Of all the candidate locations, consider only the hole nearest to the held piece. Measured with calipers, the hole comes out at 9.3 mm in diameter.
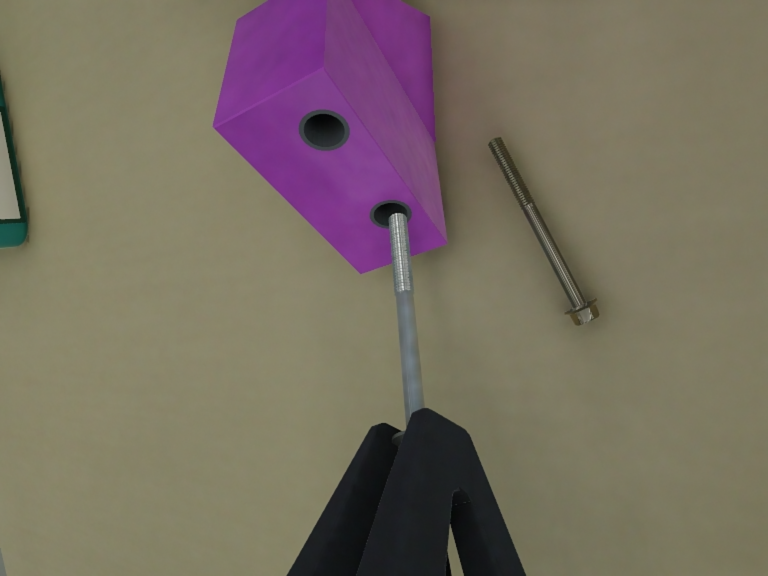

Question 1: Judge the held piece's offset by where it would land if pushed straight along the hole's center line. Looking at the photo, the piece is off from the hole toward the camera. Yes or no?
Yes
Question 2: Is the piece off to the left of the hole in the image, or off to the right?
It's off to the right.
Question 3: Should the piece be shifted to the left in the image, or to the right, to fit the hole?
It should be shifted to the left.
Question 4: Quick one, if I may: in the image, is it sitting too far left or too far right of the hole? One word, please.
right
